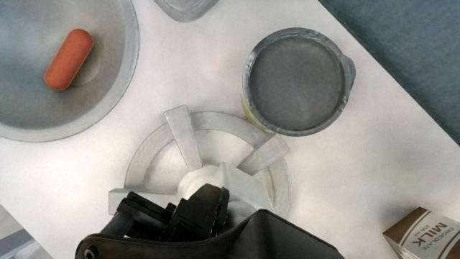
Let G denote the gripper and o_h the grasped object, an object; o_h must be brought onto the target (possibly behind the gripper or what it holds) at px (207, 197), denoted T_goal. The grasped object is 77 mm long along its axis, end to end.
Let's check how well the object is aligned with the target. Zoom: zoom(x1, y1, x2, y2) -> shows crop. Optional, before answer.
zoom(130, 80, 290, 240)
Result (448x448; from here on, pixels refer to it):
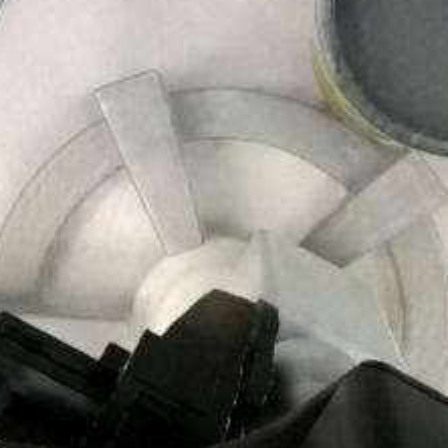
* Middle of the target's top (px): (218, 327)
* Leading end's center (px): (285, 314)
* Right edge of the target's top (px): (284, 327)
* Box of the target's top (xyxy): [152, 262, 283, 393]
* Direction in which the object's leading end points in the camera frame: [-0.05, -0.06, 1.00]
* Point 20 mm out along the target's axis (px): (212, 347)
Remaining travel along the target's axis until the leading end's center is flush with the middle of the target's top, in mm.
Unclear when looking along the axis: roughly 10 to 32 mm. A side view would help.
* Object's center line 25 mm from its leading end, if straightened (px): (288, 340)
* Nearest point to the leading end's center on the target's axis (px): (213, 343)
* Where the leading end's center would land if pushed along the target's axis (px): (284, 301)
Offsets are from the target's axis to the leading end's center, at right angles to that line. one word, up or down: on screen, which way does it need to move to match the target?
down
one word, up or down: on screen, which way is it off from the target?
up
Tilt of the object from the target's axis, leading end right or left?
Left
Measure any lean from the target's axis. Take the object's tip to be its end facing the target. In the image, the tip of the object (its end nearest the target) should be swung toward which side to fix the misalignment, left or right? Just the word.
right
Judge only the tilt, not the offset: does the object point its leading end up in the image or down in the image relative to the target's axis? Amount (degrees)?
4° up
